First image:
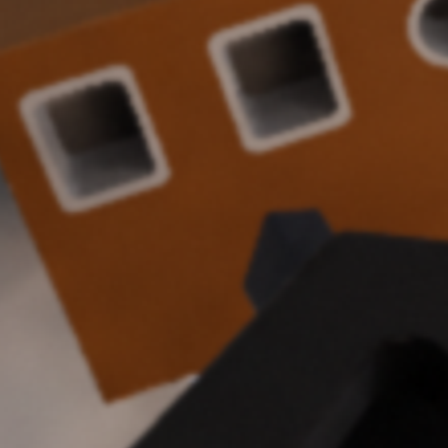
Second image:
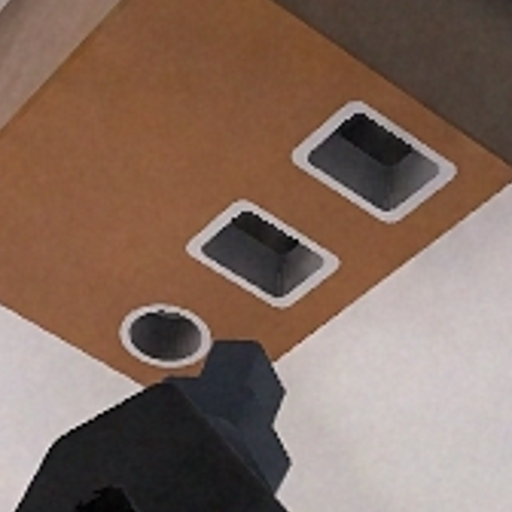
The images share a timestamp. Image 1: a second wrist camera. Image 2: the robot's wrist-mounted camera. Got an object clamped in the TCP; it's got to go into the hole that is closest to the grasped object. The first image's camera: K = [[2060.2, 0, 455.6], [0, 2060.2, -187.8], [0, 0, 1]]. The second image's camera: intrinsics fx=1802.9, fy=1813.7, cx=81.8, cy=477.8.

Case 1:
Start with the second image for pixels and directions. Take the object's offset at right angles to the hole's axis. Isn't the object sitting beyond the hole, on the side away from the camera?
No
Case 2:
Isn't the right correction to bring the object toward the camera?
No
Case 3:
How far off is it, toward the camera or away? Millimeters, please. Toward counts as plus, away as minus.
+4.5 mm
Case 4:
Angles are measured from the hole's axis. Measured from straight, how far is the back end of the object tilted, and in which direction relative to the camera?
6°, away from the camera
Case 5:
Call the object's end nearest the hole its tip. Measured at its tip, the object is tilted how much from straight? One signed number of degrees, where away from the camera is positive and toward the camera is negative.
-6°
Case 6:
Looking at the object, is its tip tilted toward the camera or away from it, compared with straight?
toward
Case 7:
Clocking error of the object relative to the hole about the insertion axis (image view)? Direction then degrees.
CW 31 deg
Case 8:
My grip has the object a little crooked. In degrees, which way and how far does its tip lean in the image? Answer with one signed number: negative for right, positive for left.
-13°
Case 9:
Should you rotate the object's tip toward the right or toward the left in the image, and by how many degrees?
Toward the left, 13°
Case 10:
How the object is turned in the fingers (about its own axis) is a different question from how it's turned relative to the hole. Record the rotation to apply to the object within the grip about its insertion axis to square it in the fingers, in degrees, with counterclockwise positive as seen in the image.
+12°
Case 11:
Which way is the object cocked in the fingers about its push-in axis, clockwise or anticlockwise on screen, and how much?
clockwise, 12°
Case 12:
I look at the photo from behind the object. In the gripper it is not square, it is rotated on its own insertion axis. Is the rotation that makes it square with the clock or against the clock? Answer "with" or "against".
against
